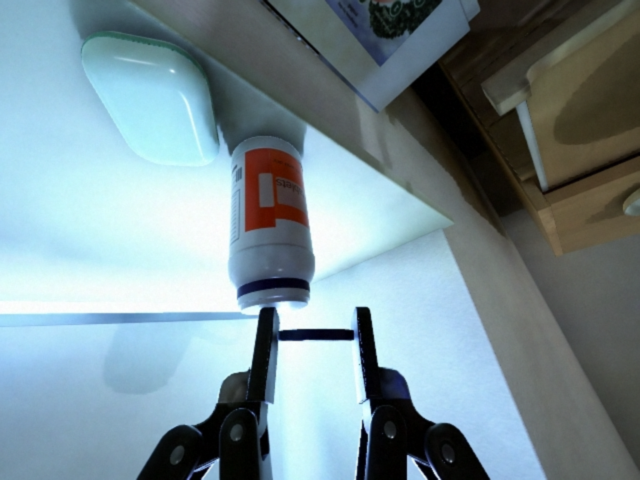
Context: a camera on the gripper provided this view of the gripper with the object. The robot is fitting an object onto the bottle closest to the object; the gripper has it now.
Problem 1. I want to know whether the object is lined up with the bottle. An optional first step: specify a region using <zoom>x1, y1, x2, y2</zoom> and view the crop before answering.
<zoom>170, 140, 440, 410</zoom>
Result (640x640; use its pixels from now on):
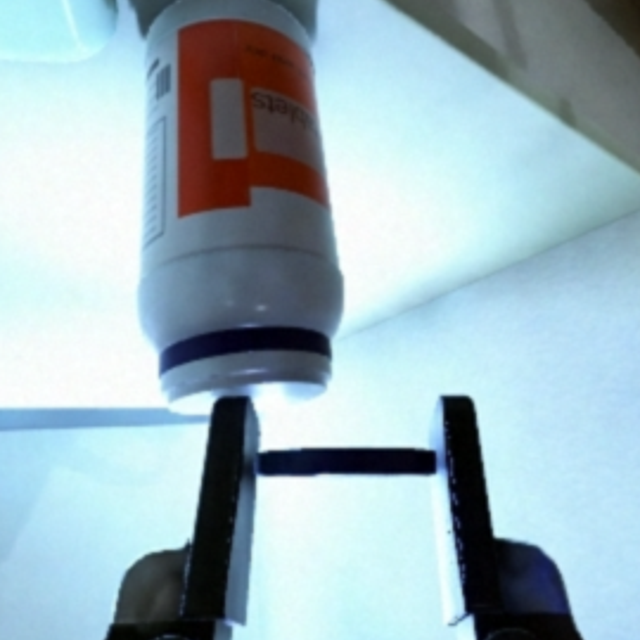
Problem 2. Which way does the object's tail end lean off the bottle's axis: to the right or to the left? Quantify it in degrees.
Left, 8°
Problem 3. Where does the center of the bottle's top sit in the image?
(249, 400)
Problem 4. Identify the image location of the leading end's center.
(348, 452)
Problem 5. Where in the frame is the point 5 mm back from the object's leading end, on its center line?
(348, 477)
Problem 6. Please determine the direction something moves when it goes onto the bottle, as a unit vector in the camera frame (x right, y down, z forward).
[-0.14, -0.89, 0.43]
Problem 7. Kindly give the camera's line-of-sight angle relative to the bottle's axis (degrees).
80°
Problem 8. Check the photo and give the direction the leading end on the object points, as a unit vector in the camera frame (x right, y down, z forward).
[0.00, -0.91, 0.42]
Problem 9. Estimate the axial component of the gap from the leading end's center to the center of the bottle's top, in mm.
13.6 mm
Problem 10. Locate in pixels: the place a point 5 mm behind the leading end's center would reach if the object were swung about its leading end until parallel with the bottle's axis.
(351, 477)
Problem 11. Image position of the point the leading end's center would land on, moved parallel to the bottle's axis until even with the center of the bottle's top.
(340, 388)
